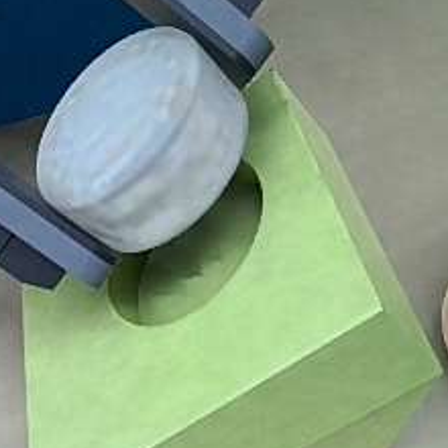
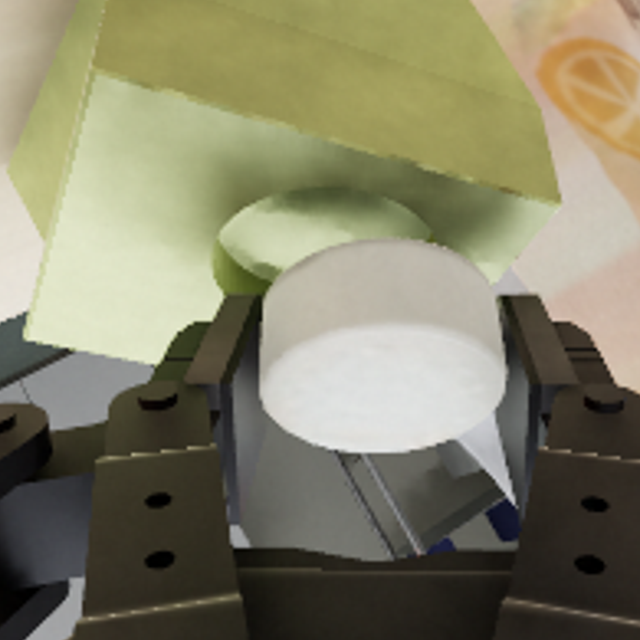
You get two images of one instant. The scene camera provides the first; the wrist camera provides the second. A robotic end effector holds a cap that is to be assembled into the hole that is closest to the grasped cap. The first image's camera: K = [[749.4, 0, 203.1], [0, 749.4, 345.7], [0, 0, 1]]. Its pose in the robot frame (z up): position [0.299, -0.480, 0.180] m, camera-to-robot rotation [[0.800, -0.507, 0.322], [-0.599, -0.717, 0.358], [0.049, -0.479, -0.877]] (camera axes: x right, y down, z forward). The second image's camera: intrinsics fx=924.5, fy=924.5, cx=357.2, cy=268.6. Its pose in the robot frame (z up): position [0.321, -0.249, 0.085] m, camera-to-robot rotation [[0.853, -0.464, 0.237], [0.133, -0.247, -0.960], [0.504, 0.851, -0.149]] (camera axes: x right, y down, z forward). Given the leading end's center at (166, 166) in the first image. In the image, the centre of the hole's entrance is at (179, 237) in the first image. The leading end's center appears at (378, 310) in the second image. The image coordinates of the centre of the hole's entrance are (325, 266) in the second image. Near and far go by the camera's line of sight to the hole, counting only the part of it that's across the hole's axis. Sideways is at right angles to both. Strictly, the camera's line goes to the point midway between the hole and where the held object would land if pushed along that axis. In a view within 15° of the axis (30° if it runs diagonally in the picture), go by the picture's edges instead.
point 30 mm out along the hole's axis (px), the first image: (73, 148)
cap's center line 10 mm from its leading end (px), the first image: (132, 134)
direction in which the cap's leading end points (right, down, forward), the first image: [0.59, 0.42, 0.69]
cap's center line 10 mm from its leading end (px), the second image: (381, 361)
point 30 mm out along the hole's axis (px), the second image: (326, 415)
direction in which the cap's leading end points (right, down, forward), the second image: [-0.03, -0.78, 0.62]
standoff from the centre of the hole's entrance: 11.6 mm
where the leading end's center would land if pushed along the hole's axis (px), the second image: (375, 257)
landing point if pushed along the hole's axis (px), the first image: (202, 199)
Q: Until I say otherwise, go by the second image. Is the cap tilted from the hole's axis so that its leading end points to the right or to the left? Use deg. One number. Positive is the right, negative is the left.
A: 0
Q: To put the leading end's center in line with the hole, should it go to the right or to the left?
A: left
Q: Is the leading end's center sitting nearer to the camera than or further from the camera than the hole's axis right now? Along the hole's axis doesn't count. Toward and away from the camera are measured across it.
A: nearer
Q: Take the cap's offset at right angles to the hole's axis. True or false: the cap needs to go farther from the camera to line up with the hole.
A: True
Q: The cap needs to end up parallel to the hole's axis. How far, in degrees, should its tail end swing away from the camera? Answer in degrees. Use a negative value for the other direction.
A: -1
